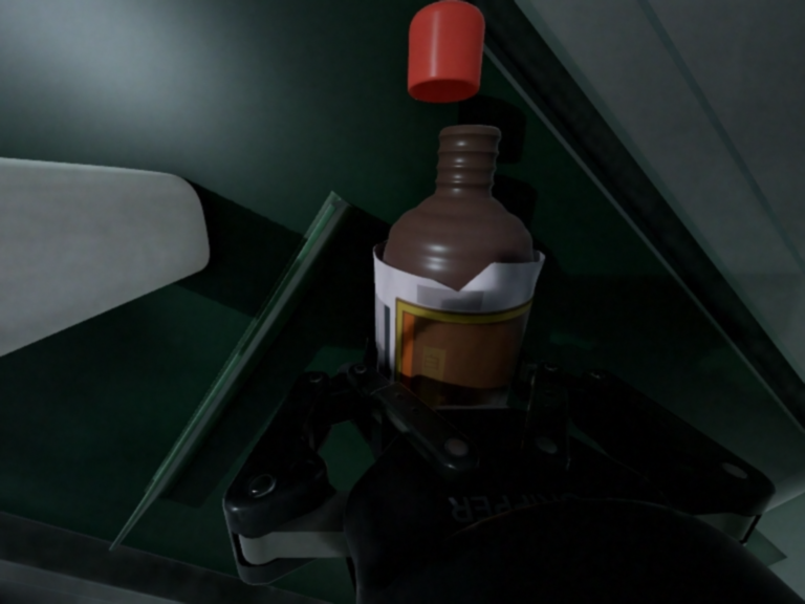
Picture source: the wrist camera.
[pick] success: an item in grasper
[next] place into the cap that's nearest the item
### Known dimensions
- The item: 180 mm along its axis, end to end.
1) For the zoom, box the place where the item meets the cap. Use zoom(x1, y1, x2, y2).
zoom(230, 0, 630, 400)
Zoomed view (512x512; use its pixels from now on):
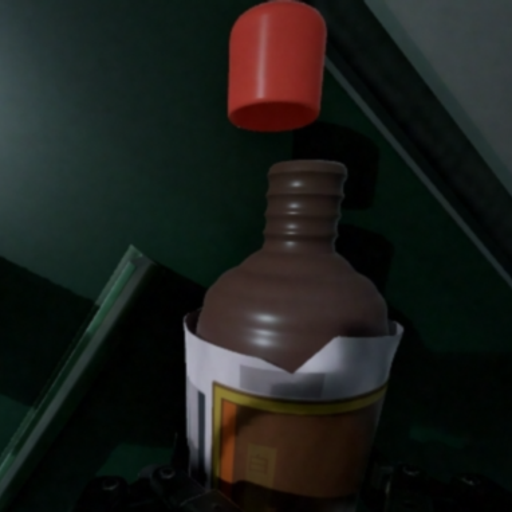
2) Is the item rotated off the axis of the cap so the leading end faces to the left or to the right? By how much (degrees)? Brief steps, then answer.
Leading end at x=307, y=166
50 mm back along its center line: x=289, y=326
If it were straight, that would be at x=292, y=328
The difference has a component of 3.3 px to the left
At about 2.77 px/mm, that's 3.3 / 2.77 = 1.2 mm
Its back end leans asin(1.2 / 50) = 1° that way, so its leading end points to the right
Answer: 1 degree right
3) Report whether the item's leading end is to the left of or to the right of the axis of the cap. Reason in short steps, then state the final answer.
Leading end at x=307, y=166, cap at x=272, y=118
Gap along the axis ≈ 13.4 mm
Pushed straight in, it lands at x=312, y=111
Its miss has a component of 39.7 px to the right
Scale that way ≈ 3.41 px/mm
Offset = 39.7 / 3.41 = 11.6 mm
Answer: right
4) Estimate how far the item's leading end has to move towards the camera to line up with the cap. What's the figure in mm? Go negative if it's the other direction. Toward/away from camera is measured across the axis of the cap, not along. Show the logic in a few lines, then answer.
Leading end at x=307, y=166, cap at x=272, y=118
Gap along the axis ≈ 13.4 mm
Pushed straight in, it lands at x=312, y=111
Its miss has a component of 4.5 px nearer to the camera
Scale that way ≈ 1.18 px/mm
Offset = 4.5 / 1.18 = 3.8 mm
Answer: -3.8
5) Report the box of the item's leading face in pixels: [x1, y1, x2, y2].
[269, 159, 347, 172]
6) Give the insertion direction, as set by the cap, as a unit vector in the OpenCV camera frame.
[0.01, -0.92, -0.39]
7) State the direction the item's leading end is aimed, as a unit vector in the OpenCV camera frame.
[0.03, -0.90, -0.42]
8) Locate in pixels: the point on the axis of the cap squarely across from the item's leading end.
x=269, y=169
